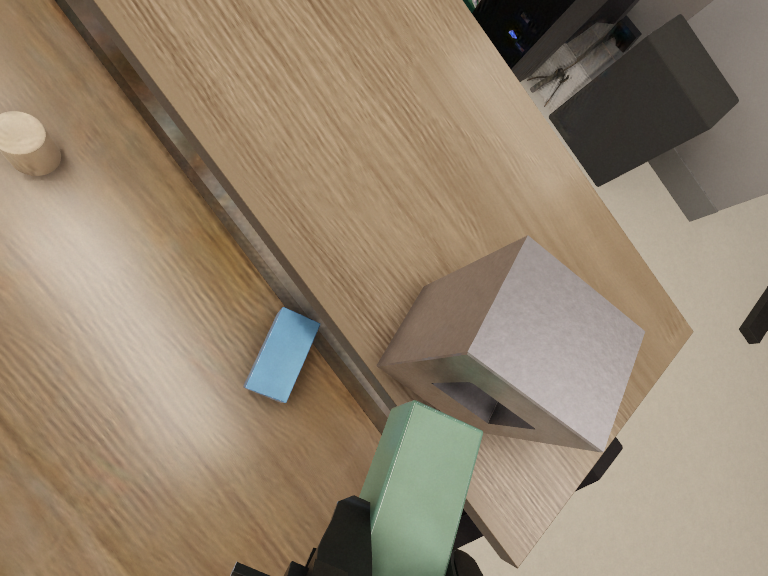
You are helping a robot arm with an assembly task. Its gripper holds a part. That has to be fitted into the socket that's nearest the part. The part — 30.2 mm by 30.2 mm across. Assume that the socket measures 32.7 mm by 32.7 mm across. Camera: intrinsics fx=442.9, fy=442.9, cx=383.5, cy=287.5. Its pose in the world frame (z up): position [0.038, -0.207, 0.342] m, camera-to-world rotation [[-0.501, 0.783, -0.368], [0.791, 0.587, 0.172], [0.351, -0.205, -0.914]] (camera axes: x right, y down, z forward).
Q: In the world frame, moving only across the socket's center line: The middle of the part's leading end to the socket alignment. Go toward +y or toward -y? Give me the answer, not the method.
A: +y
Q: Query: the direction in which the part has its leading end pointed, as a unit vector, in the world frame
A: [-0.99, -0.14, -0.09]
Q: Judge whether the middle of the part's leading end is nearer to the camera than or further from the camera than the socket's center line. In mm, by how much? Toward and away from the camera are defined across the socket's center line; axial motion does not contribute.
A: 2.2 mm further
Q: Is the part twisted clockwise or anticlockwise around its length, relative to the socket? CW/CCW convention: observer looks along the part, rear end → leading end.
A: anticlockwise
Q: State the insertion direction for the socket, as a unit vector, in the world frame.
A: [-1.00, 0.00, 0.00]
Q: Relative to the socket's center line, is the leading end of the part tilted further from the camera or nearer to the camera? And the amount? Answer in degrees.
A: 1° further
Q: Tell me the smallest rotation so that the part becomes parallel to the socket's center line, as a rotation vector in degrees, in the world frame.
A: [0, 5, -8]
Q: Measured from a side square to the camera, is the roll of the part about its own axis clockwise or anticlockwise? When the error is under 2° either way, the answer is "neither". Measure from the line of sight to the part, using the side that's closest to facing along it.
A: clockwise
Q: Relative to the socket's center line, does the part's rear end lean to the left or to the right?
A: right
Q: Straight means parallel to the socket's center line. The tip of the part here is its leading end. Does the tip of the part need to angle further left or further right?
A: Further right
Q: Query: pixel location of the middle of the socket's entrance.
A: (480, 404)
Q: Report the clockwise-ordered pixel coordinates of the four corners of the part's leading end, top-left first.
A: (391, 407), (414, 398), (485, 430), (453, 434)
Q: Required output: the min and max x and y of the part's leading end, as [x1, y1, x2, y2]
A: [391, 398, 485, 434]
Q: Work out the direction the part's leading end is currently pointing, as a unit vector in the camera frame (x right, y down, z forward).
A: [0.35, -0.83, 0.43]
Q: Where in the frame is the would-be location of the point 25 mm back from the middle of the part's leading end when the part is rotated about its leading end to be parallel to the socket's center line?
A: (405, 476)
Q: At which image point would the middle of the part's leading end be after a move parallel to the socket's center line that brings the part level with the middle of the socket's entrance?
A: (449, 389)
